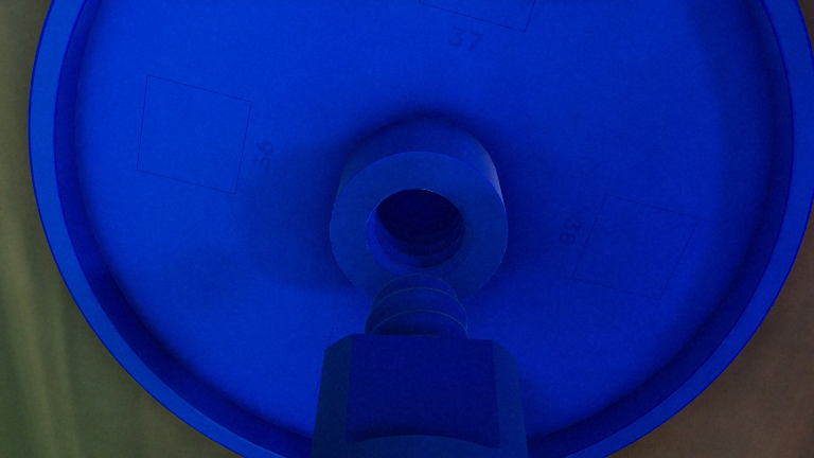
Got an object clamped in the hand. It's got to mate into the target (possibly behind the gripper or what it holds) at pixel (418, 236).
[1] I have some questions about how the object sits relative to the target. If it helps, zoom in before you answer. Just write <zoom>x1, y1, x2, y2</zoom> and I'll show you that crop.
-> <zoom>210, 58, 610, 458</zoom>
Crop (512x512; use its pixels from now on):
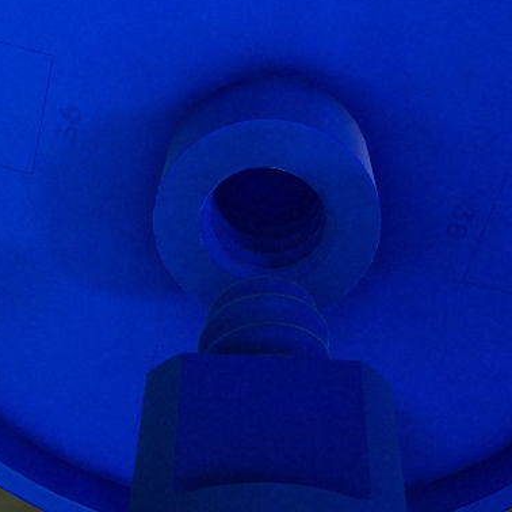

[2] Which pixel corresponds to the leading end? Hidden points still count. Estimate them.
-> (264, 307)

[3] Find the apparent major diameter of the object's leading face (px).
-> 103

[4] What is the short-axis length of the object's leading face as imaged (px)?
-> 72

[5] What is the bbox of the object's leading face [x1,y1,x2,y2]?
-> [213, 270, 316, 342]

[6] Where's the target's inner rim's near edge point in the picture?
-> (267, 165)

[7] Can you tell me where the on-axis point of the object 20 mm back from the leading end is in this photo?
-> (264, 399)

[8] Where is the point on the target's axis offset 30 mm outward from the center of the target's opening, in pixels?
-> (264, 311)

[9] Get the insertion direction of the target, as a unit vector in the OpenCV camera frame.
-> [0.02, -0.44, 0.90]

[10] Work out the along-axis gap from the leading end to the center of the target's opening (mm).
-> 21.5

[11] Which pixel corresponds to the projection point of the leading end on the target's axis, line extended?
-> (264, 284)

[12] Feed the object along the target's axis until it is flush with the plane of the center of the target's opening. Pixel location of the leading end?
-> (266, 249)

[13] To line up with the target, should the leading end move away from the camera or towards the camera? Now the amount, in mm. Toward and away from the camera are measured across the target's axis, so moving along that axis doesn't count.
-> 4.5 mm towards

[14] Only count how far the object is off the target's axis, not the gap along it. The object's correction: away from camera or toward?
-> Toward the camera.

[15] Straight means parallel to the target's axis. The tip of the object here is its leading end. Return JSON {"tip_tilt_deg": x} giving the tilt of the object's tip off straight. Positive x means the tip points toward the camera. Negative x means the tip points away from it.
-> {"tip_tilt_deg": 14}

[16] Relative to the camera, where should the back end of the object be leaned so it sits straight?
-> Toward the camera
